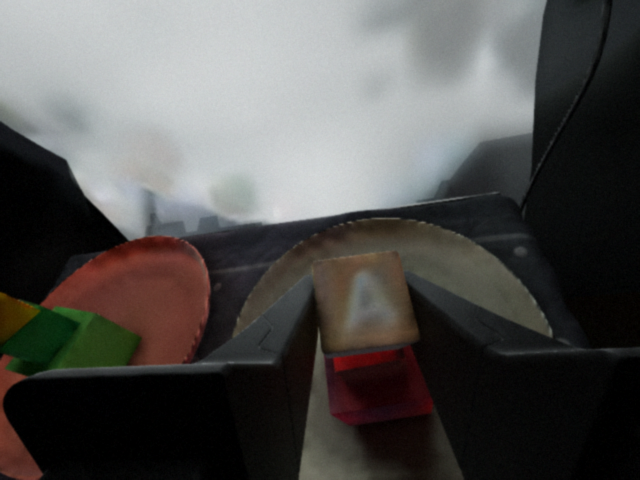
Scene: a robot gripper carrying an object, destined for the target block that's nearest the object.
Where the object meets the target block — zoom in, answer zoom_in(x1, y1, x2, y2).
zoom_in(290, 210, 470, 390)
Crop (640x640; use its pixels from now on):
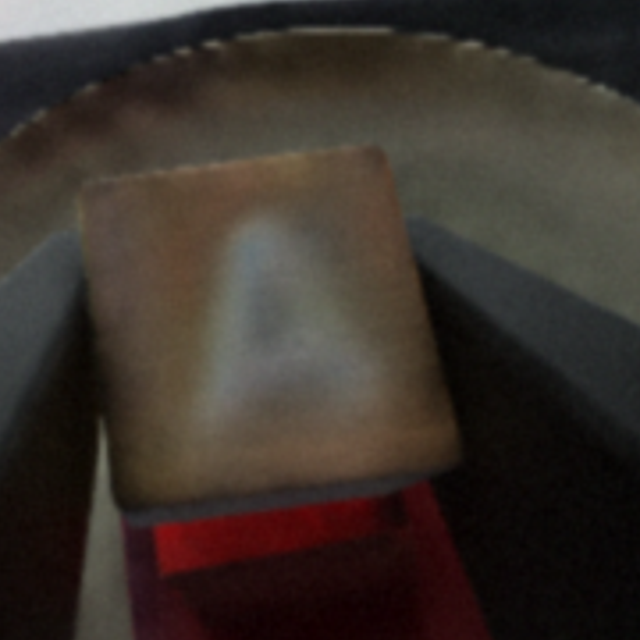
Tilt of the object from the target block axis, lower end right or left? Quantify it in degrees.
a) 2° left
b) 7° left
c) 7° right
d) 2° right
b
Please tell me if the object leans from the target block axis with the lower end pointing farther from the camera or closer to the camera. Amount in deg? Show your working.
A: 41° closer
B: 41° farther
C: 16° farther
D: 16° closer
Lower end at (238, 373)
20 mm back along its center line: (251, 335)
If it were straight, that would be at (206, 291)
The difference has a component of 52.3 px closer to the camera
At about 9.46 px/mm, that's 52.3 / 9.46 = 5.5 mm
Its upper end leans asin(5.5 / 20) = 16° that way, so its lower end points farther from the camera
Answer: C
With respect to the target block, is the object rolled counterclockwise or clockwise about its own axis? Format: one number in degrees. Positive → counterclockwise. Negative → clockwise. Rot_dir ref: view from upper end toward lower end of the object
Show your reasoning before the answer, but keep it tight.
Across its lower end, its midline runs from (110, 391) to (367, 356)
Matched to the target block, that would run from (110, 394) to (366, 353)
So it's rolled about 1° clockwise
Answer: -1
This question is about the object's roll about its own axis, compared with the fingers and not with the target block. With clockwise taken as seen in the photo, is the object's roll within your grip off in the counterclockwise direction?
Yes
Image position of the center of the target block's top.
(258, 428)
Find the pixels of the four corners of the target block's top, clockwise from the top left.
(128, 344), (347, 296), (414, 528), (158, 576)
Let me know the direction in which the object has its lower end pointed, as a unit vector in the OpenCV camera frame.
[0.06, 0.42, 0.91]
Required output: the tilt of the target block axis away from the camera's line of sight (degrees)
21
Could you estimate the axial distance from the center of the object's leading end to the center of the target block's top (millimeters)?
16.9
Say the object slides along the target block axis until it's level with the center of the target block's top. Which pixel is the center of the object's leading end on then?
(259, 428)
